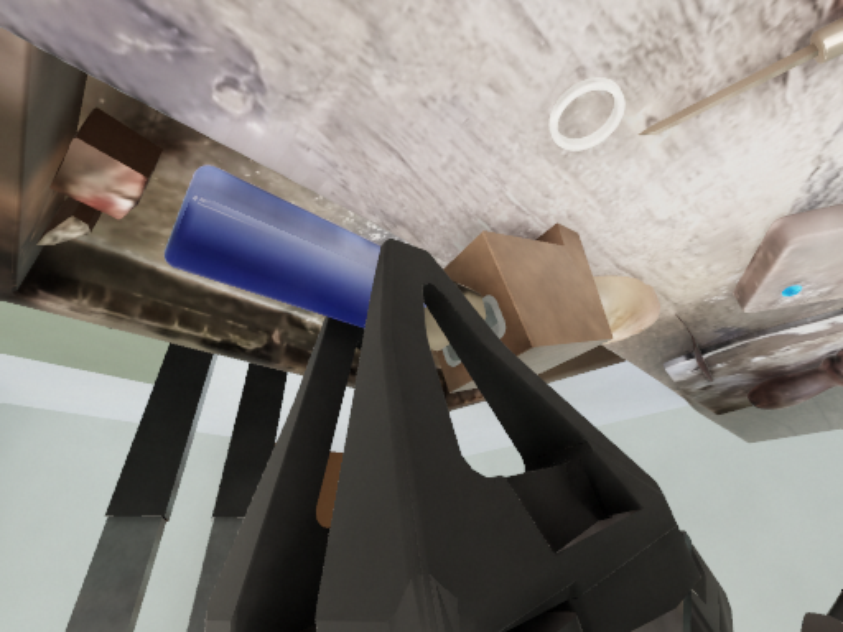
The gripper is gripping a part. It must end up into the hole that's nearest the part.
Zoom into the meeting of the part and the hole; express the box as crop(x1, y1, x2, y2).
crop(110, 140, 490, 520)
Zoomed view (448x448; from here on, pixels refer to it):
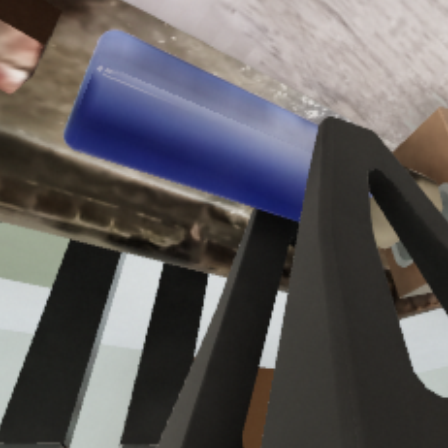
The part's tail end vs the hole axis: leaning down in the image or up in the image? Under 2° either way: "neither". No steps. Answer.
Up
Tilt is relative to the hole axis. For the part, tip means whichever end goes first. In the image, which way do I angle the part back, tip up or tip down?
Tip up
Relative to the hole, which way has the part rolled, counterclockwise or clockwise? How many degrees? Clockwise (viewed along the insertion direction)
3.7° counterclockwise
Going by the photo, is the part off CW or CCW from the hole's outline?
It's off 3.7° CCW.
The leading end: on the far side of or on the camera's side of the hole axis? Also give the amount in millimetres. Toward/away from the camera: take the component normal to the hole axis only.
1 mm to the camera's side
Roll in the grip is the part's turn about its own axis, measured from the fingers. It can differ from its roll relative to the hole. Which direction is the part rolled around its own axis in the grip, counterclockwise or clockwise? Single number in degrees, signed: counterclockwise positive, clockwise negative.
1.3
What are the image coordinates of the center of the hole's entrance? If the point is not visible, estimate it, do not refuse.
(422, 227)
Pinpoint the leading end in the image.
(412, 216)
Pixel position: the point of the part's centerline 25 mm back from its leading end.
(338, 186)
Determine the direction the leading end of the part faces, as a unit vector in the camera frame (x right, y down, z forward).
[0.77, 0.30, 0.57]
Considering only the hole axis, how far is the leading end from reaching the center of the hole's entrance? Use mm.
5 mm
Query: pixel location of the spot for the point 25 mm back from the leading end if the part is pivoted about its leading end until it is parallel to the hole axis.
(336, 218)
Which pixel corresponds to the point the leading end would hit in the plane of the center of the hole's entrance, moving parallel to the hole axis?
(424, 215)
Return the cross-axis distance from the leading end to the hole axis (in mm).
3
